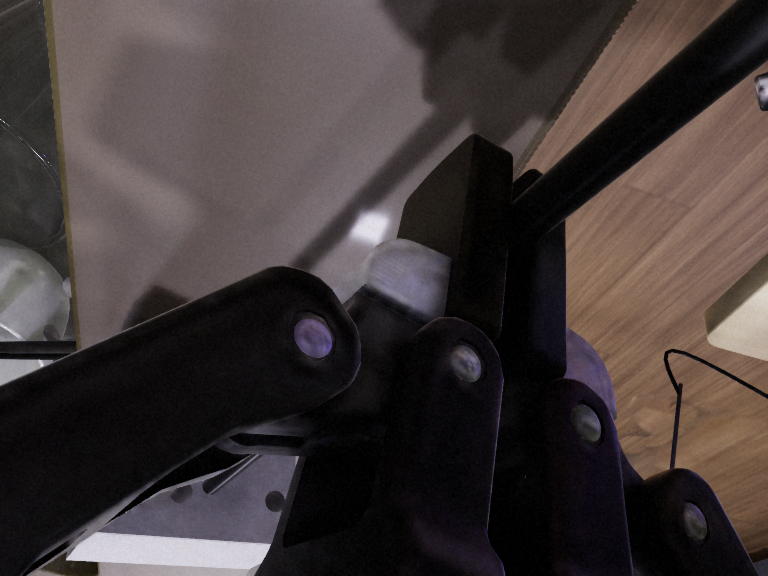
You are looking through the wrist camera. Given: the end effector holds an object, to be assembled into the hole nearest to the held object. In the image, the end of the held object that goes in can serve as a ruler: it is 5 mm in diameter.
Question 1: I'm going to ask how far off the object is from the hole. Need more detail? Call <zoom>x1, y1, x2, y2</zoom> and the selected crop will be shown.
<zoom>150, 430, 260, 540</zoom>
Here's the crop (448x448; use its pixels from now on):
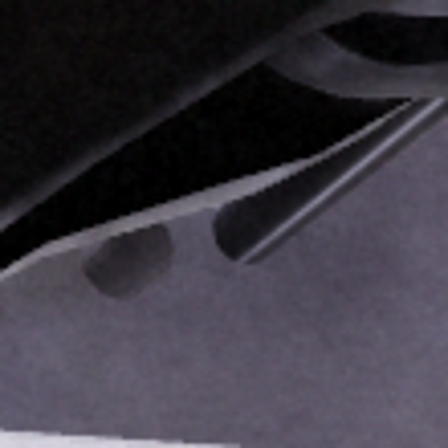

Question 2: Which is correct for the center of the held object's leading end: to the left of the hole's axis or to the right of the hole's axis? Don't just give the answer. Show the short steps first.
Leading end at [241, 233], hole at [127, 253]
Gap along the axis ≈ 4.6 mm
Pushed straight in, it lands at [219, 252]
Its miss has a component of 90.8 px to the right
Scale that way ≈ 15.5 px/mm
Offset = 90.8 / 15.5 = 5.9 mm
Answer: Right

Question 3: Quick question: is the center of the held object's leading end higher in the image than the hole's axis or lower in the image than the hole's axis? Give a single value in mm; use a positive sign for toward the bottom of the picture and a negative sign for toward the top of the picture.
-0.9

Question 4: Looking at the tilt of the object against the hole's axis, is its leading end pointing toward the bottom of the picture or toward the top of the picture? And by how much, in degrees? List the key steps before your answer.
Leading end at [241, 233]
10 mm back along its center line: [304, 181]
If it were straight, that would be at [292, 190]
The difference has a component of 11.0 px toward the top of the picture
At about 16.29 px/mm, that's 11.0 / 16.29 = 0.7 mm
Its rear end leans asin(0.7 / 10) = 4° that way, so its leading end points toward the bottom of the picture
Answer: Down, 4°

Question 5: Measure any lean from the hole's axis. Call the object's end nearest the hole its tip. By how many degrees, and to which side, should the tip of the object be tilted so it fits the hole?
4° to the right

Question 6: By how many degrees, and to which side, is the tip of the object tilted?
4° to the left

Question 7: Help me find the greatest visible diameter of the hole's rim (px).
94 px

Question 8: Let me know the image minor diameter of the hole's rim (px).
91 px

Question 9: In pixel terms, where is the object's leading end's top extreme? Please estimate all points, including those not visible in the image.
[245, 198]

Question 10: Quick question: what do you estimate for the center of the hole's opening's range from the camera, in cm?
19.0 cm

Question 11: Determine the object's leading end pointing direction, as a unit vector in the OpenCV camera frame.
[-0.55, 0.52, 0.66]

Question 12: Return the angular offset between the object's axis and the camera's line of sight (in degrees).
28°

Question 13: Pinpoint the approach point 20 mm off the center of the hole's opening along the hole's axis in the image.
[223, 163]
